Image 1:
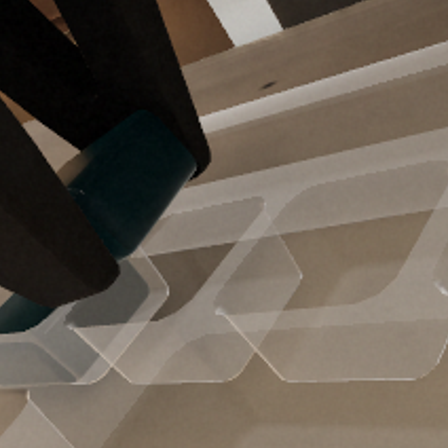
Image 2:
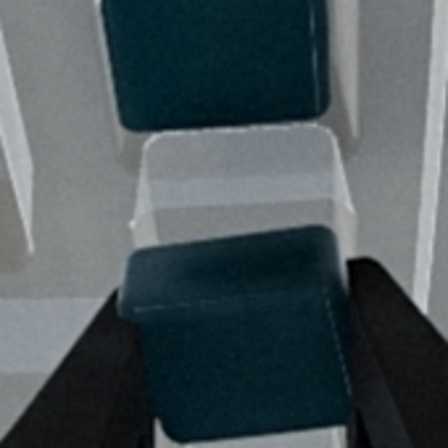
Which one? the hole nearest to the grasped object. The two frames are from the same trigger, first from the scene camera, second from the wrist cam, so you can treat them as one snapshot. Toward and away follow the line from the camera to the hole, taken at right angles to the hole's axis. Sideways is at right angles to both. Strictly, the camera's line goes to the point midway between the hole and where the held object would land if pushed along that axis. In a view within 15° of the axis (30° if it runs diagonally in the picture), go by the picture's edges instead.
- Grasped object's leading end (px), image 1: [126, 232]
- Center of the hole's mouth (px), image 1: [164, 260]
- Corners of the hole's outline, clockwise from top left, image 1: [156, 218], [273, 194], [175, 318], [55, 328]
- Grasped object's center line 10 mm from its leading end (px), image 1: [64, 174]
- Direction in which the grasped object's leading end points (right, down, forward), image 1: [0.59, 0.68, 0.44]
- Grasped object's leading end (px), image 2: [248, 303]
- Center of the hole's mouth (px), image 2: [247, 280]
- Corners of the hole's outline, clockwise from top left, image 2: [126, 211], [358, 198], [353, 337], [151, 349]
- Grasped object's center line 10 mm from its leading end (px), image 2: [246, 376]
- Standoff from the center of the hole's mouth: 5.1 mm
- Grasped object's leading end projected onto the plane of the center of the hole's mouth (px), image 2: [246, 264]
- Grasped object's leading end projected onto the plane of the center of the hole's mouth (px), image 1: [151, 263]

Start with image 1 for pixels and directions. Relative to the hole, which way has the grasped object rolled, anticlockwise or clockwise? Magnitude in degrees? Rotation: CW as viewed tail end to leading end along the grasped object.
9° anticlockwise

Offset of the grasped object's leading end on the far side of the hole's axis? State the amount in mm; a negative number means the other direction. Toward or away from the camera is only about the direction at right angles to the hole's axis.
2.3

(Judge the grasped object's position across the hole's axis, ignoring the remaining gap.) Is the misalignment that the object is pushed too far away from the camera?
Yes

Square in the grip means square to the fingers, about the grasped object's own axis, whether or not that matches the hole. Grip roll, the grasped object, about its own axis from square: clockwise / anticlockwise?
Anticlockwise

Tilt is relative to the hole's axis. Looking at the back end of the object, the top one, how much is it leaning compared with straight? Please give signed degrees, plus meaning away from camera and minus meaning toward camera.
+7°

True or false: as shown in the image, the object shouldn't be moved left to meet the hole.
True

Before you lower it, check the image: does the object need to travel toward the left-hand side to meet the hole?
No
